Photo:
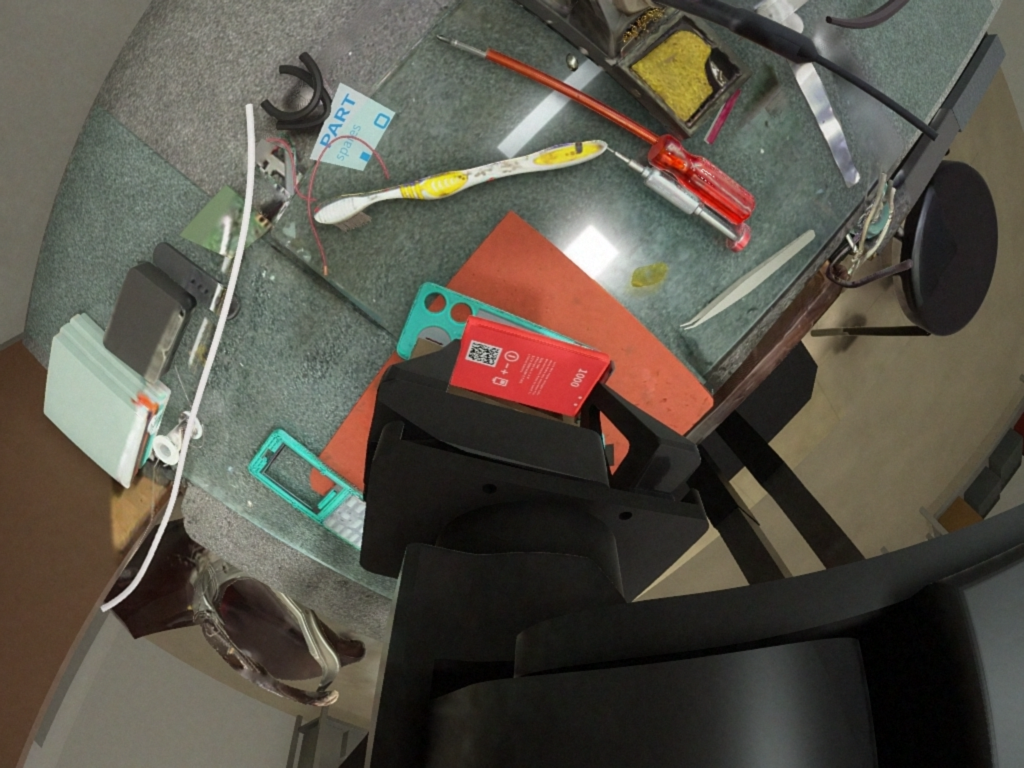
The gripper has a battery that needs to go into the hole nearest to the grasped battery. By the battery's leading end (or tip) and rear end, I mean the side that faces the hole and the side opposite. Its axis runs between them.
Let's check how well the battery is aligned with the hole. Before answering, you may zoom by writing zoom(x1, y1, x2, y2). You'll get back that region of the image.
zoom(370, 250, 600, 480)
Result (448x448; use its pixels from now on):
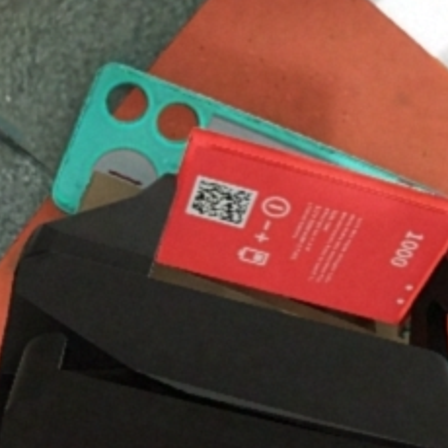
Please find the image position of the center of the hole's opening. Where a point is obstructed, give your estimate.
(259, 275)
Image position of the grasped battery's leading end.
(282, 292)
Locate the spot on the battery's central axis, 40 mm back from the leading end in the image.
(335, 181)
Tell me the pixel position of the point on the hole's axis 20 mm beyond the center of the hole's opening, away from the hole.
(290, 220)
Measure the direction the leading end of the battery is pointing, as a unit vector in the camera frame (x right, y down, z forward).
[-0.30, 0.65, 0.70]
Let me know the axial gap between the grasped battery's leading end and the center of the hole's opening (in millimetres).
4.4 mm
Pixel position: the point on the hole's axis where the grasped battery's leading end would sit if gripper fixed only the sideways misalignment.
(265, 263)
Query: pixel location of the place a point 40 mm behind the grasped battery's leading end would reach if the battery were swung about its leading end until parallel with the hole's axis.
(354, 174)
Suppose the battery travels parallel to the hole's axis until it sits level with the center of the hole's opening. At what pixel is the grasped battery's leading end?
(275, 303)
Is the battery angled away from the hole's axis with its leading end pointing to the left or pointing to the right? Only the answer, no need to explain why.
right
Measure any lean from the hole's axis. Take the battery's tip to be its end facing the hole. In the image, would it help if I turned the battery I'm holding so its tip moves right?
No
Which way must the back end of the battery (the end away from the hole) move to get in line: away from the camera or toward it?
Away from the camera
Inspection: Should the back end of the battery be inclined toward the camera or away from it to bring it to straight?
The back end should be inclined 9° away from the camera.
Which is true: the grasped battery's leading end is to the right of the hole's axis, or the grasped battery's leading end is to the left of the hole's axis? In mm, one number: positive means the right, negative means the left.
+7.5
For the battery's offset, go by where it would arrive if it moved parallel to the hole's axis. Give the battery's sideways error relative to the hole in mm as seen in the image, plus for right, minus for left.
+7.5 mm
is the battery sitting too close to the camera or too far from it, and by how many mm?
too close to the camera, 7.3 mm
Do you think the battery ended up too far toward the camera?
Yes
